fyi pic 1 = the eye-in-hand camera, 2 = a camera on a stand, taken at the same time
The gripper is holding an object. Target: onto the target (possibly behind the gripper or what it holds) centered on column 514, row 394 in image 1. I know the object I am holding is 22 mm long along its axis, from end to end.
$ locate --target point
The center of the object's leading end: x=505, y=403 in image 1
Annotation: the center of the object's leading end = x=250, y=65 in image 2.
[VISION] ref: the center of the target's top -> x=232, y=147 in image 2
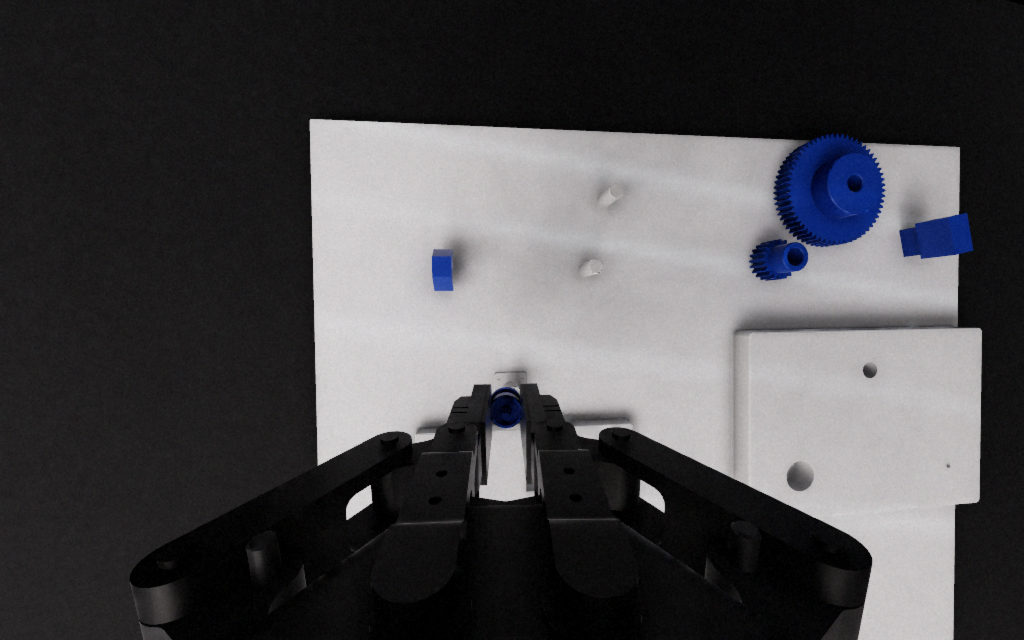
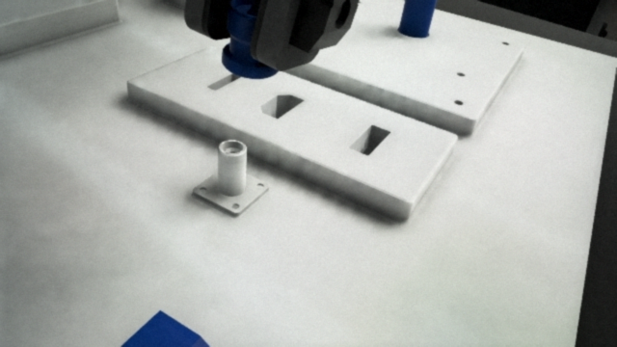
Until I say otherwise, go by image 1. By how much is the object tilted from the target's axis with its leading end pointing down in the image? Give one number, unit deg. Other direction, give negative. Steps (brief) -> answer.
Leading end at x=505, y=403
20 mm back along its center line: x=506, y=415
If it were straight, that would be at x=511, y=415
The difference has a component of 0.5 px up in the image
At about 2.65 px/mm, that's 0.5 / 2.65 = 0.2 mm
Its tail end leans asin(0.2 / 20) = 1° that way, so its leading end points down in the image
Answer: 1
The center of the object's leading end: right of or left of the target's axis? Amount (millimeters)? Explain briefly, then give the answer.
Leading end at x=505, y=403, target at x=514, y=394
Gap along the axis ≈ 28.5 mm
Pushed straight on, it lands at x=500, y=390
Its miss has a component of 14.1 px left
Scale that way ≈ 1.99 px/mm
Offset = 14.1 / 1.99 = 7.1 mm
Answer: Left, 7.1 mm
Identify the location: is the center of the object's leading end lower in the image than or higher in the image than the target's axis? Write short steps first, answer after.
Leading end at x=505, y=403, target at x=514, y=394
Gap along the axis ≈ 28.5 mm
Pushed straight on, it lands at x=500, y=390
Its miss has a component of 5.0 px up in the image
Scale that way ≈ 1.99 px/mm
Offset = 5.0 / 1.99 = 2.5 mm
Answer: Higher
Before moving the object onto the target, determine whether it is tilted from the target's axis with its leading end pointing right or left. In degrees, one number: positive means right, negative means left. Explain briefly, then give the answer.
Leading end at x=505, y=403
20 mm back along its center line: x=506, y=415
If it were straight, that would be at x=511, y=415
The difference has a component of 5.2 px left
At about 2.65 px/mm, that's 5.2 / 2.65 = 2.0 mm
Its tail end leans asin(2.0 / 20) = 6° that way, so its leading end points right
Answer: 6
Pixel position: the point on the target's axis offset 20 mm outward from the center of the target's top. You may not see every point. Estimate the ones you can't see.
x=519, y=404
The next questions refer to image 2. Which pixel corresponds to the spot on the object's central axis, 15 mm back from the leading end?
x=258, y=5
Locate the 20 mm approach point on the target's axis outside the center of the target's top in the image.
x=233, y=84
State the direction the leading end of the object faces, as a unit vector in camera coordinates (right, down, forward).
[-0.19, 0.76, 0.63]
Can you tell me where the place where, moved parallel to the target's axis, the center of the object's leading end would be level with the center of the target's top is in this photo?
x=246, y=160
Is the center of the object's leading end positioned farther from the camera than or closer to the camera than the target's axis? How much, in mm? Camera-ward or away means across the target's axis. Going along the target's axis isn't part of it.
Closer, 6.3 mm
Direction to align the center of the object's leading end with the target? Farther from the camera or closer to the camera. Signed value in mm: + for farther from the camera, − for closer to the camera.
6.3
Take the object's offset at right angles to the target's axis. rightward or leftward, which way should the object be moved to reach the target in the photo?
leftward
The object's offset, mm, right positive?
4.2 mm
